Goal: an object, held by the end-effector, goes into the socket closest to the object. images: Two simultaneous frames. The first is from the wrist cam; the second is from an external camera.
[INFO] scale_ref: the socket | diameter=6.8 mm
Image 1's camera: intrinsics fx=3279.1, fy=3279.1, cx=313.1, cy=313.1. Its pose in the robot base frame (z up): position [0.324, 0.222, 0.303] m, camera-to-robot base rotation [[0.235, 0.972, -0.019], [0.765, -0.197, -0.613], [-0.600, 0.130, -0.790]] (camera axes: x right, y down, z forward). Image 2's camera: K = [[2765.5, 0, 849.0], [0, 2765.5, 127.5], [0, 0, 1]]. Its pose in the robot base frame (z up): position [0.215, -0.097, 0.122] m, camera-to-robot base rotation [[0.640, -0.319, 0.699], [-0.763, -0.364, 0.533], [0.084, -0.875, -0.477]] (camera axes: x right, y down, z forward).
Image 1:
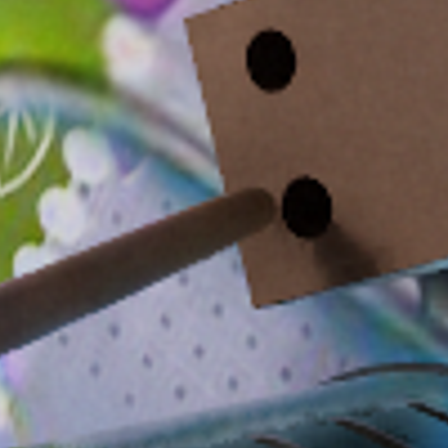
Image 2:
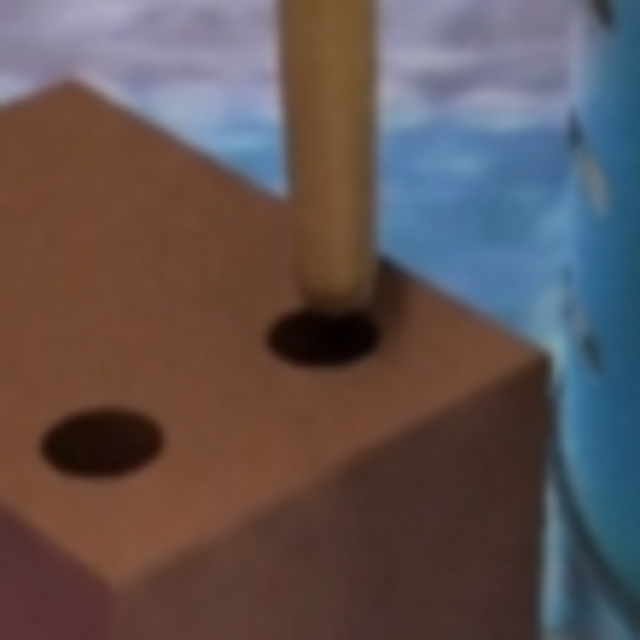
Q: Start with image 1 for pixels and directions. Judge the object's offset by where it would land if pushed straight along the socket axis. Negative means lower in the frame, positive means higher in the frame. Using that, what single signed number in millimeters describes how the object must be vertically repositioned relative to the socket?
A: -1.1 mm

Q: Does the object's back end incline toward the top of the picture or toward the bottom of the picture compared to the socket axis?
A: Down

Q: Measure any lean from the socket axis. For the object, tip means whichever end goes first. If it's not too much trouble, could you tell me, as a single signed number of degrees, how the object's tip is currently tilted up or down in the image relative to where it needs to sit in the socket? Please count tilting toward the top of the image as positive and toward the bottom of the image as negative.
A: +7°

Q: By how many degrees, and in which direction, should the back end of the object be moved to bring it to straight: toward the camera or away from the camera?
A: 11°, away from the camera

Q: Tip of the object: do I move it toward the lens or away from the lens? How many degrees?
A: Toward the lens, 11°

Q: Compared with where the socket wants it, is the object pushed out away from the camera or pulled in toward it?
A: Pushed out
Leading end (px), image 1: (262, 204)
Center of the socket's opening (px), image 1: (306, 208)
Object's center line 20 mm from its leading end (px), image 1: (177, 242)
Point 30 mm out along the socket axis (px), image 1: (123, 240)
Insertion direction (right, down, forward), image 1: [0.60, -0.13, 0.79]
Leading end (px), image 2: (335, 311)
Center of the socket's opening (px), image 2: (323, 336)
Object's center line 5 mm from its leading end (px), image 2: (333, 229)
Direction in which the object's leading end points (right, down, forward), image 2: [-0.02, 0.96, 0.27]
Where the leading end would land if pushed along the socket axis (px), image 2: (336, 363)
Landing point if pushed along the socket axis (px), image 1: (284, 201)

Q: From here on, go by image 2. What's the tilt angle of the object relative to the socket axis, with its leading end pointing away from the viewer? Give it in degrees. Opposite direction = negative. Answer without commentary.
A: -13

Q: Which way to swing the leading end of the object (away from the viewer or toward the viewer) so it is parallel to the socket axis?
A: Away
